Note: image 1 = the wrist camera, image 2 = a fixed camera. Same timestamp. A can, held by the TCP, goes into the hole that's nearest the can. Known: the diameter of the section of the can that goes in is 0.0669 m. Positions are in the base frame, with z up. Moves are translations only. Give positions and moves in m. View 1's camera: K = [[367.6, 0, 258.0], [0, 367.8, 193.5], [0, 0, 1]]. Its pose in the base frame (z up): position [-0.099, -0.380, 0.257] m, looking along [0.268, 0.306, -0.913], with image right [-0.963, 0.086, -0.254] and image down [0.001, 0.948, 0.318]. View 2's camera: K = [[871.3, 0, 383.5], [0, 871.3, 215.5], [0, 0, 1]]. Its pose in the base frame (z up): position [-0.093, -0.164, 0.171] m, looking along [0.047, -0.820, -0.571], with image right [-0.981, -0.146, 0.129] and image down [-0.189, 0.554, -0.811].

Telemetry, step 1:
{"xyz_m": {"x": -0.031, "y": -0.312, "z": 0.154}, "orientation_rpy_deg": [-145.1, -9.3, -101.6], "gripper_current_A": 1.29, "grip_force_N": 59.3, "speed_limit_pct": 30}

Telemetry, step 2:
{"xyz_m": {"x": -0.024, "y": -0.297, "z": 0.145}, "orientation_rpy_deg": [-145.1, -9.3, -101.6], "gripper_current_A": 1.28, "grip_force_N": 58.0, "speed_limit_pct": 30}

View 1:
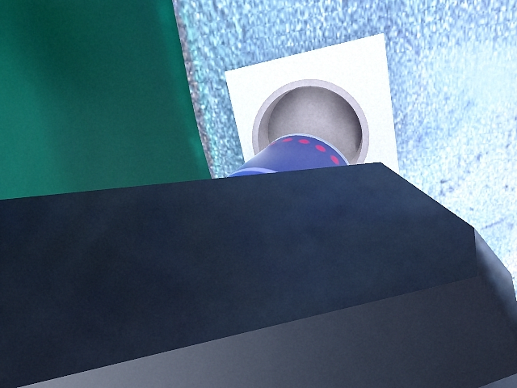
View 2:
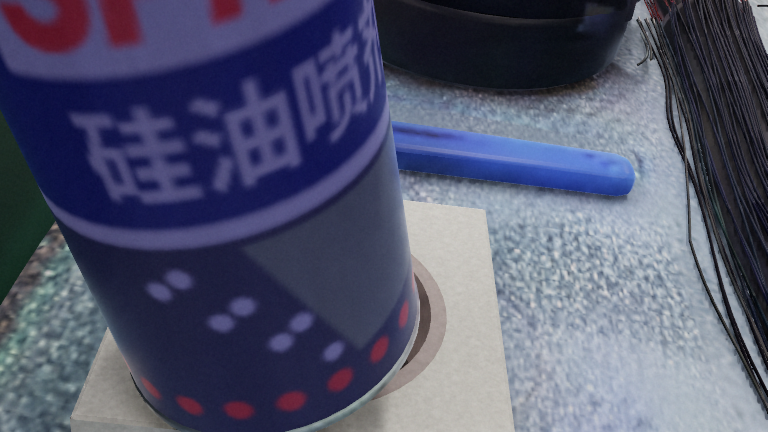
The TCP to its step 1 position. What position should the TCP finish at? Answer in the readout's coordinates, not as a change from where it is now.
{"x": -0.031, "y": -0.312, "z": 0.154}
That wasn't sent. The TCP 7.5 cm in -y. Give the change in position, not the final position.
{"x": 0.000, "y": -0.075, "z": 0.000}
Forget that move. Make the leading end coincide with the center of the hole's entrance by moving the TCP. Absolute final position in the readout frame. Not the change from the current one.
{"x": -0.026, "y": -0.322, "z": 0.131}
